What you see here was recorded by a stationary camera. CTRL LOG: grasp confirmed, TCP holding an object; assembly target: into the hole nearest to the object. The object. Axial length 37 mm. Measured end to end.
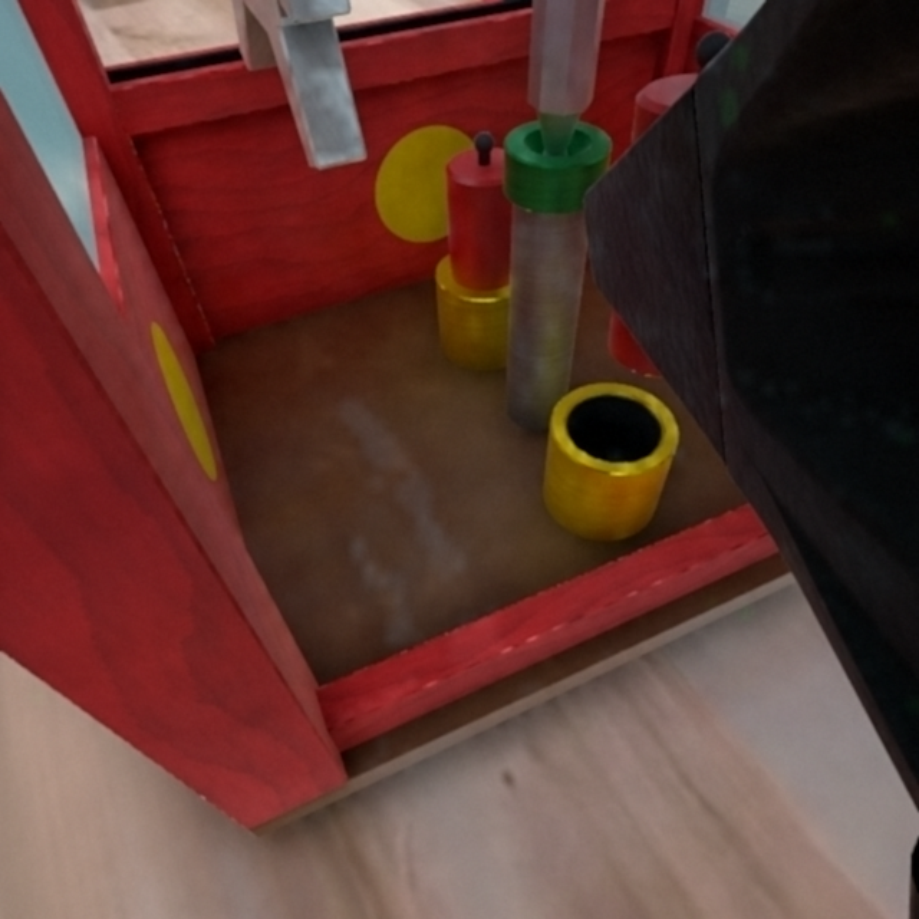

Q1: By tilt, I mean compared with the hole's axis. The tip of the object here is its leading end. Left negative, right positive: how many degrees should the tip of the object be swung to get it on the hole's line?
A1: -4°
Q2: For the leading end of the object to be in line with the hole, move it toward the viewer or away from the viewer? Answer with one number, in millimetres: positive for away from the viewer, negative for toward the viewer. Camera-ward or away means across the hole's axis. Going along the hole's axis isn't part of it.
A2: 0
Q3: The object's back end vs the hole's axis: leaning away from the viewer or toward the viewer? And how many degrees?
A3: Away, 5°
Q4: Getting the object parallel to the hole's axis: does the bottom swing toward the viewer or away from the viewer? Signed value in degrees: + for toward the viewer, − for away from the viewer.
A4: -5
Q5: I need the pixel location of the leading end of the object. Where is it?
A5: (659, 350)
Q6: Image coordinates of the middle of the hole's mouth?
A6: (614, 425)
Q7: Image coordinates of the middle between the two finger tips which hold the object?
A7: (659, 235)
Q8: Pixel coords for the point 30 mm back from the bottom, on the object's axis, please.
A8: (703, 111)
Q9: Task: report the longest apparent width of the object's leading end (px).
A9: 106 px
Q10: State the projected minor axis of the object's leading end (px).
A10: 58 px
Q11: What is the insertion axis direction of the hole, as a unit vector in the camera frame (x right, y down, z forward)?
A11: [0.03, 0.65, 0.76]
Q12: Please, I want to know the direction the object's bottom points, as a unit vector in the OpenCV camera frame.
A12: [0.06, 0.72, 0.70]
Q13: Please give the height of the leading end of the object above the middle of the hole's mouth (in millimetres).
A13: 17 mm
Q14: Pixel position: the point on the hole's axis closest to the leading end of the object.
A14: (632, 342)
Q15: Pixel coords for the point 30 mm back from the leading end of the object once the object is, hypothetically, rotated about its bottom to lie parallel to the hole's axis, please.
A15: (720, 121)
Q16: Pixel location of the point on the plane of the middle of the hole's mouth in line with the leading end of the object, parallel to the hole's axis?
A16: (637, 432)
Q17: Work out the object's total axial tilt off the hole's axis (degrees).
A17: 6°
